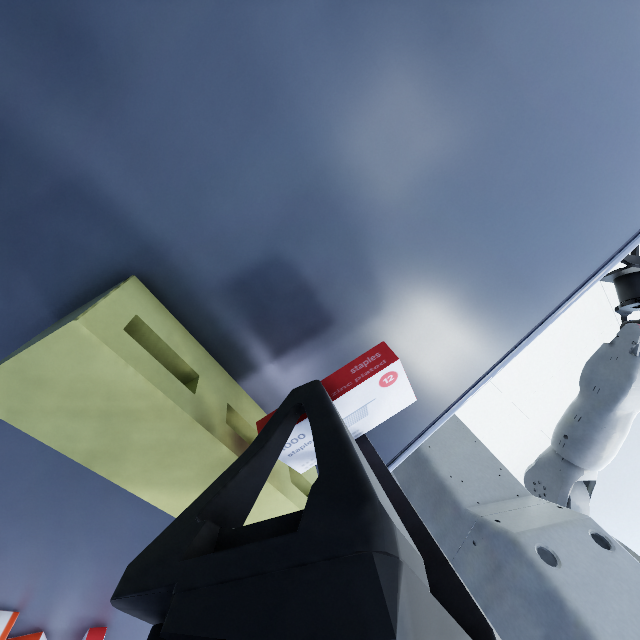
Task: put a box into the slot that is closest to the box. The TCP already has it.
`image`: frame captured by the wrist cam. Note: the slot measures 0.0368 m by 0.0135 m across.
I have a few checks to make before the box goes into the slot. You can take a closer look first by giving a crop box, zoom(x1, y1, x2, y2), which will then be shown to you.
zoom(120, 300, 440, 620)
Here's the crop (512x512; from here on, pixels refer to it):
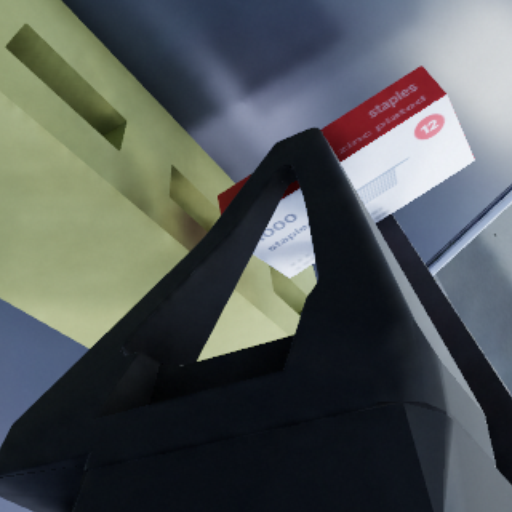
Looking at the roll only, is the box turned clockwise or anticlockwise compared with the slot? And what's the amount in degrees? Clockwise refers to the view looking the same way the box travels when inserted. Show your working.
Across its leading end, its midline runs from (250, 220) to (259, 259)
Matched to the slot, that would run from (252, 222) to (257, 258)
So it's rolled about 10° anticlockwise
=> 10 deg anticlockwise
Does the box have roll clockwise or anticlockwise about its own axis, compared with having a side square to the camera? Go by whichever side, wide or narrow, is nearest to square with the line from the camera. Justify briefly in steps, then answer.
Across its leading end, its midline runs from (250, 220) to (259, 259)
Square to the camera, that would run from (244, 218) to (265, 260)
So it's rolled about 33° clockwise
=> clockwise
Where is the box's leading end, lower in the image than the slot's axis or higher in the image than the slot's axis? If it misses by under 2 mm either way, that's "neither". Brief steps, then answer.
Leading end at (254, 239), slot at (207, 214)
Gap along the axis ≈ 12.0 mm
Pushed straight in, it lands at (219, 260)
Its miss has a component of 46.4 px toward the bottom of the picture
Scale that way ≈ 3.46 px/mm
Offset = 46.4 / 3.46 = 13.4 mm
=> lower
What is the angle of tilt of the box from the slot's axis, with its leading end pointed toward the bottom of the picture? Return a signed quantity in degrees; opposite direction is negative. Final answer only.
1
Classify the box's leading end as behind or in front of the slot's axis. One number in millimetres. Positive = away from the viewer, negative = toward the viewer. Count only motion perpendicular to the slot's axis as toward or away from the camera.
-5.6
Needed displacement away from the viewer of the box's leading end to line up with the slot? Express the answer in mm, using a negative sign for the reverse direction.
5.6
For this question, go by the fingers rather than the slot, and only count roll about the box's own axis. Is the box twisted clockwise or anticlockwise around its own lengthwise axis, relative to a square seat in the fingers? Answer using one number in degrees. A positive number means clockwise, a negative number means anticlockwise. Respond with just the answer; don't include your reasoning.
-15
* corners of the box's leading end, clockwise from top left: (216, 195), (278, 241), (289, 279), (223, 236)
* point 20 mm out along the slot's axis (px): (261, 181)
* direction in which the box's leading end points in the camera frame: [-0.84, 0.54, 0.00]
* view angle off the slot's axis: 67 deg
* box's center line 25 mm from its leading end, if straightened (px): (328, 194)
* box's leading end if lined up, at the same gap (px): (240, 194)
